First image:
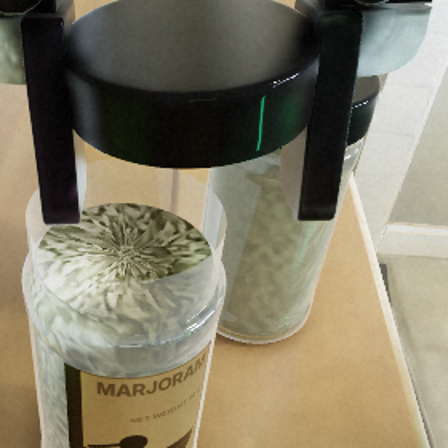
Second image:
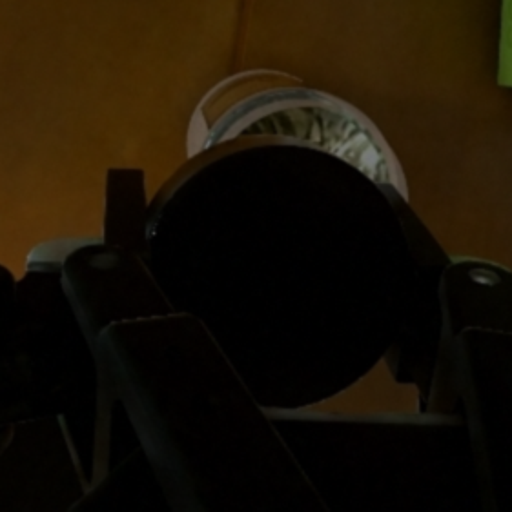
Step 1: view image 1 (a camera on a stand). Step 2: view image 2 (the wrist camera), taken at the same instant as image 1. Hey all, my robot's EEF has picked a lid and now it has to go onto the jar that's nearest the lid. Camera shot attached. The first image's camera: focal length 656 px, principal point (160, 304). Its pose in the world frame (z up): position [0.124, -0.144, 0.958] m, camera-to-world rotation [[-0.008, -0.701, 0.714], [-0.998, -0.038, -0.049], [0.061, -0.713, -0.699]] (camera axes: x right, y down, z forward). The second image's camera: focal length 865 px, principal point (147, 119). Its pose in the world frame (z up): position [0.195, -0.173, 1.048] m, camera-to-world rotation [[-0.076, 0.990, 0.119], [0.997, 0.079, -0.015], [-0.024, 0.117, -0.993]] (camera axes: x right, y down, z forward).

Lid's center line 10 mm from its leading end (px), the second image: (274, 277)
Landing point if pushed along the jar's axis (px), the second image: (245, 217)
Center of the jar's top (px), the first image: (125, 255)
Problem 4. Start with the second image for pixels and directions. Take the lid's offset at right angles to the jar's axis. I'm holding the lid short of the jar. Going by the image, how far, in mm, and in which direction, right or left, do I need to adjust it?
11.0 mm, right
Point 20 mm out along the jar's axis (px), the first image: (128, 174)
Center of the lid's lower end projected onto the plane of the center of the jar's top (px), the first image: (175, 240)
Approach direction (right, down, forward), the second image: [0.02, -0.12, 0.99]
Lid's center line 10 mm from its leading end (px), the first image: (188, 49)
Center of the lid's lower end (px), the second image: (261, 259)
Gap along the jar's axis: 32.2 mm
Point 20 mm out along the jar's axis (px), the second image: (314, 216)
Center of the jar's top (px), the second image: (298, 194)
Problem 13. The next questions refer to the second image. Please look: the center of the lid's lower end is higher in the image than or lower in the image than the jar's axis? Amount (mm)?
Lower, 5.0 mm
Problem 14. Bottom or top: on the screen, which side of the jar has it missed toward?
bottom
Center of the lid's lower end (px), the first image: (189, 103)
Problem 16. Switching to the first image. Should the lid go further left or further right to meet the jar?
left
